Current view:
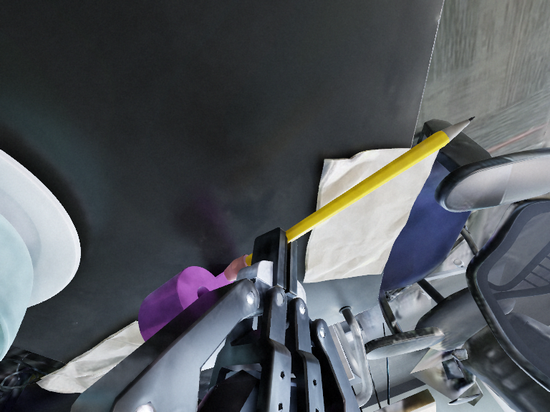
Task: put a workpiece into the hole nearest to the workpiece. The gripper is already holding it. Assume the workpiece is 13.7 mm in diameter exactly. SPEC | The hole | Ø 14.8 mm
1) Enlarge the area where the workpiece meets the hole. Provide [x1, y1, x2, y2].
[160, 210, 270, 320]
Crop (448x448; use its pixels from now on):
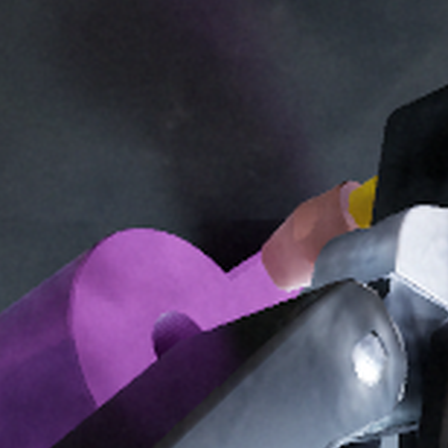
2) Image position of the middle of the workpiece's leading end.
(271, 271)
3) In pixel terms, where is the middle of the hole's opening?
(183, 350)
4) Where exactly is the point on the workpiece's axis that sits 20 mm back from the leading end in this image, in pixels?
(353, 218)
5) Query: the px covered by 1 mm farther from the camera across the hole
3.7
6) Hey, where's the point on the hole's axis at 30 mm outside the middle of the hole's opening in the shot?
(311, 263)
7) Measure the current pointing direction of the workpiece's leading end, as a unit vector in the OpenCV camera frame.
[-0.76, 0.55, 0.36]
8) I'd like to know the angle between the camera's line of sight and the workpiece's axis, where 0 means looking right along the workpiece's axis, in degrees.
50°
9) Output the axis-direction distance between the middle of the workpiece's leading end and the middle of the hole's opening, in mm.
23.2 mm
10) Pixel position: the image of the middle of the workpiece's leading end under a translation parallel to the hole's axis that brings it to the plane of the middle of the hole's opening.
(174, 337)
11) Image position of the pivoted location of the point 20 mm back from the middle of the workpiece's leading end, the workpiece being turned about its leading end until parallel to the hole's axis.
(360, 210)
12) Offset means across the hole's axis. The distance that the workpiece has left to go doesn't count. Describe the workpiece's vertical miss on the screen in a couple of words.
Too far up
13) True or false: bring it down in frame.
True
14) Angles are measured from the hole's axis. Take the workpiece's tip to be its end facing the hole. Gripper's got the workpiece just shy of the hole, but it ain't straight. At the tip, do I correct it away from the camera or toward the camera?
Toward
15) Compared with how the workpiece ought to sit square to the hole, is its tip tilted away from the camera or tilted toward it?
Away from the camera
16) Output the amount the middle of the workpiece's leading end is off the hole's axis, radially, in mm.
2.8 mm
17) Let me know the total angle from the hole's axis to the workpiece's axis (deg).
9°
